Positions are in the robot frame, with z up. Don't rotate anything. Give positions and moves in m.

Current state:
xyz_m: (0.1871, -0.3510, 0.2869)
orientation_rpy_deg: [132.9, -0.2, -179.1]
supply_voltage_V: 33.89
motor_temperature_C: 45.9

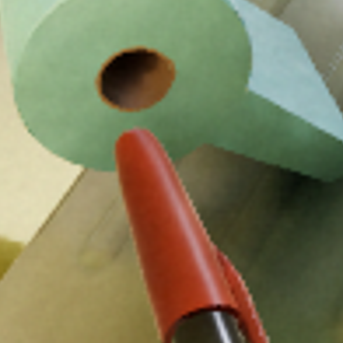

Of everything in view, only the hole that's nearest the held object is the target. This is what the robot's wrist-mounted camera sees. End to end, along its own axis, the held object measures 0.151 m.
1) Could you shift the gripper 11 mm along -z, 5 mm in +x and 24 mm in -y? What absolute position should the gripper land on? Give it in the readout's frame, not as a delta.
(0.1921, -0.3750, 0.2759)
